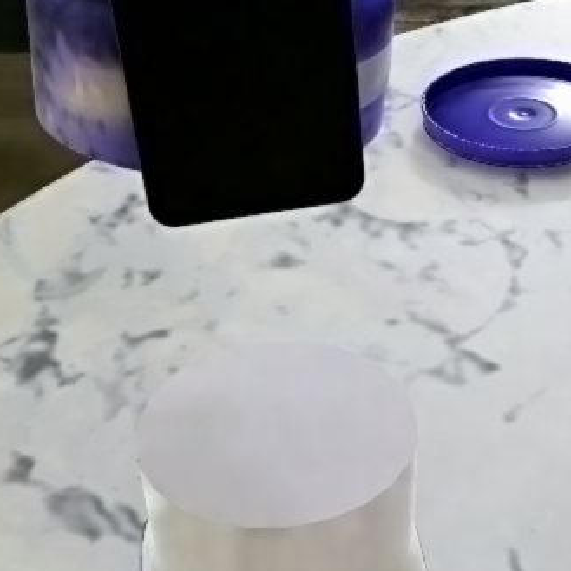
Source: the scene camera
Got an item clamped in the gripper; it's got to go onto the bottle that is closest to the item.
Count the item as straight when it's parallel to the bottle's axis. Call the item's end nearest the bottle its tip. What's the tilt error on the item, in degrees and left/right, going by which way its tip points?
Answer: 6° left

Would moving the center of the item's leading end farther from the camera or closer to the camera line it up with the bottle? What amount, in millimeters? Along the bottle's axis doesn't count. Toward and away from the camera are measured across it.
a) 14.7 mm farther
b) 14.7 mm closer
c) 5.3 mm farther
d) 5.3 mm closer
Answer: b

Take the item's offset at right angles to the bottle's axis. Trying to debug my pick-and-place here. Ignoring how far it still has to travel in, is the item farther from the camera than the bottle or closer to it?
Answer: Farther

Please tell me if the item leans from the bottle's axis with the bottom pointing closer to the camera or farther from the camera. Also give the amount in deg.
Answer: closer, 4°

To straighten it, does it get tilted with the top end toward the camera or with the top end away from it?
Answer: Top toward
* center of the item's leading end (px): (211, 108)
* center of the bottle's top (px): (274, 425)
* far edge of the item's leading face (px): (206, 49)
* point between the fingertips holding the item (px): (237, 124)
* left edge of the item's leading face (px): (34, 106)
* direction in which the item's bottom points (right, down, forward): [-0.05, 0.79, 0.62]
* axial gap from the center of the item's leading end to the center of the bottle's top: 36.4 mm
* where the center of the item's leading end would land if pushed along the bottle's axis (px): (238, 357)
